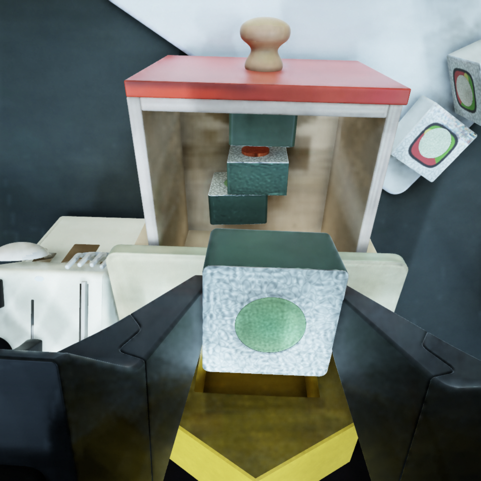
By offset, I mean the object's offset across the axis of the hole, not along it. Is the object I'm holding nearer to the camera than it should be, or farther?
It's nearer than it should be.

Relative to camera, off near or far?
Near

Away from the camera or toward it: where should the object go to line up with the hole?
Away from it

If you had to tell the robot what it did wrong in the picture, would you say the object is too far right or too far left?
I'd say it's too far right.

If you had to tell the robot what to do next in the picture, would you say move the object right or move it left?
I'd say move it left.

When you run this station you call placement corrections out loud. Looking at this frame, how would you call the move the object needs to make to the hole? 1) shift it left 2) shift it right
1

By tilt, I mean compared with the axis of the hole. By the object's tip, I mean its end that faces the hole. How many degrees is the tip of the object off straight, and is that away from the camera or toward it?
7°, toward the camera

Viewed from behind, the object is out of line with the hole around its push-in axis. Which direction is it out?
Counterclockwise

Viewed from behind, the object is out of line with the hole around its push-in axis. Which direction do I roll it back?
Clockwise

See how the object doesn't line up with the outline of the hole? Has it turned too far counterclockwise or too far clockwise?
counterclockwise
